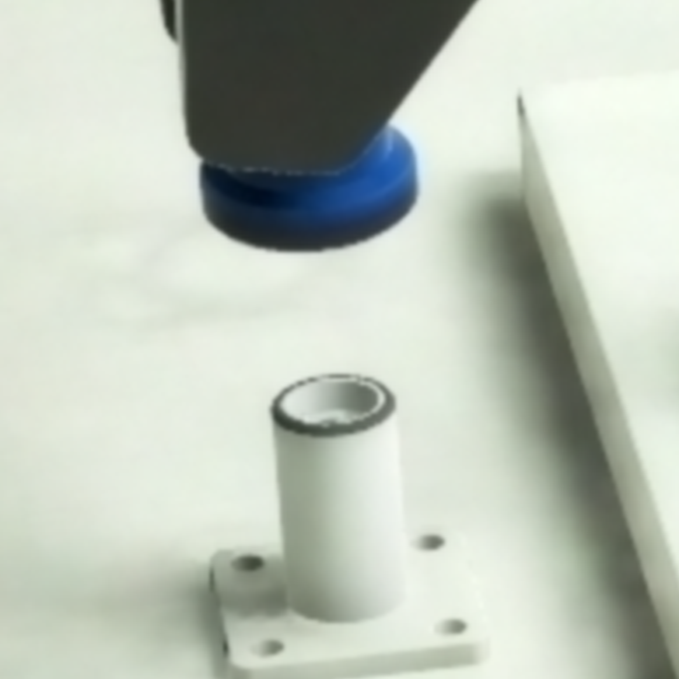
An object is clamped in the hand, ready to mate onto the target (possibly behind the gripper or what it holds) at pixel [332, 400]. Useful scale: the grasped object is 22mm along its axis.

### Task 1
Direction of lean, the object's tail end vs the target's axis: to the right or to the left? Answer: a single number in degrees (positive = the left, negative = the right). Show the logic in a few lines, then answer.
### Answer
Bottom at (311, 203)
10 mm back along its center line: (299, 68)
If it were straight, that would be at (300, 64)
The difference has a component of 1.5 px to the left
At about 15.36 px/mm, that's 1.5 / 15.36 = 0.1 mm
Its tail end leans asin(0.1 / 10) = 1° that way, so its bottom points to the right
So: 1
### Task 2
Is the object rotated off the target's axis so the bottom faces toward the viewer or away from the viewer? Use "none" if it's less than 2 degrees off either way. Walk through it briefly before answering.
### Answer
If it were straight, the object would be seen about 65° from end-on
It's seen about 62° from end-on
Its tail end leans 65 - 62 = 3° toward the viewer, so its bottom points away from the viewer
So: Away
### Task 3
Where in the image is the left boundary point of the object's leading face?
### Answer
(202, 212)
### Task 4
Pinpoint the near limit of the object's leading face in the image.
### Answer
(315, 255)
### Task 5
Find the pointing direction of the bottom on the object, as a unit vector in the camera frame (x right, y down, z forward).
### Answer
[0.03, 0.86, 0.51]
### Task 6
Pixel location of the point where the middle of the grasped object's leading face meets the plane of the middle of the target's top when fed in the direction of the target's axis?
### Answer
(326, 405)
